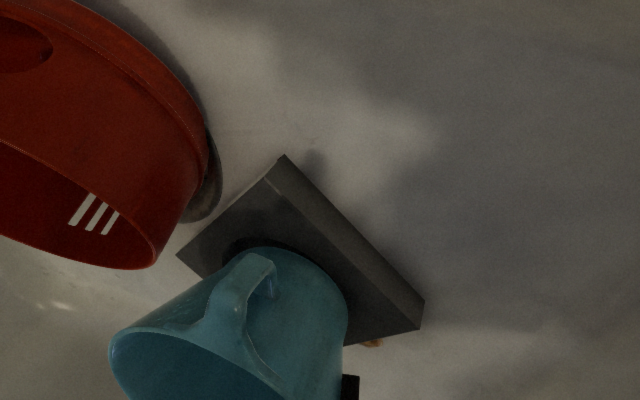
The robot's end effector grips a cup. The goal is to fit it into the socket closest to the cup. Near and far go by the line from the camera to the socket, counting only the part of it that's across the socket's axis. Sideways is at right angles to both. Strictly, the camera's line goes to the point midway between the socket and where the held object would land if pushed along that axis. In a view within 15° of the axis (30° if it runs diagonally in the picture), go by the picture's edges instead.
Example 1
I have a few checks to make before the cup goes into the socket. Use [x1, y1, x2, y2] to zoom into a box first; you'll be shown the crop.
[150, 90, 460, 400]
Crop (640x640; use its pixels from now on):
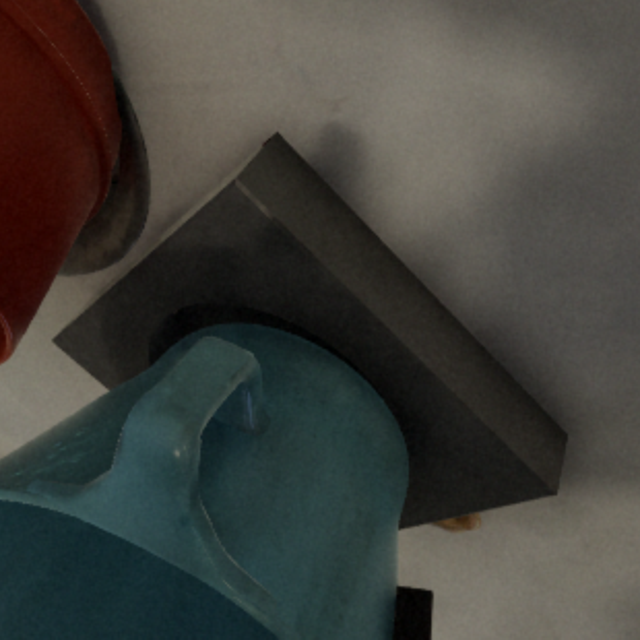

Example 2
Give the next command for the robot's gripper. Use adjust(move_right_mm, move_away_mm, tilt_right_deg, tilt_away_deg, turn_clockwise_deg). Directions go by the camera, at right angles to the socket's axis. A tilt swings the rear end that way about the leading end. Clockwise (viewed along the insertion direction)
adjust(-5.0, 3.7, 1, 6, 0)

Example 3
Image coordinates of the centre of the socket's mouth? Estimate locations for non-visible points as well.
(269, 409)

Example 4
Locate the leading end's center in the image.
(283, 425)

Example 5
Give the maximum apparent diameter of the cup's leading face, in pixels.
264

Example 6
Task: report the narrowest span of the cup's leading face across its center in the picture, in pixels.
164

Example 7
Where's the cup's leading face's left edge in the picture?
(172, 357)

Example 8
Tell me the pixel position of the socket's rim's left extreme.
(149, 340)

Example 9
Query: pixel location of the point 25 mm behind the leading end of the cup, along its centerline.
(236, 504)

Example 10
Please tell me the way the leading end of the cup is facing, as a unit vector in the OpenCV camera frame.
[0.35, -0.50, 0.79]

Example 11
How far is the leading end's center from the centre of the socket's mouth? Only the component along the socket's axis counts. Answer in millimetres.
4.3 mm

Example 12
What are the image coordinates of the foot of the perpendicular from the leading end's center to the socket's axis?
(262, 422)

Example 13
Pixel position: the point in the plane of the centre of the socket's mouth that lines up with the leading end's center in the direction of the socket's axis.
(290, 412)

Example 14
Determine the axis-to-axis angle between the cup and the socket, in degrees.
6
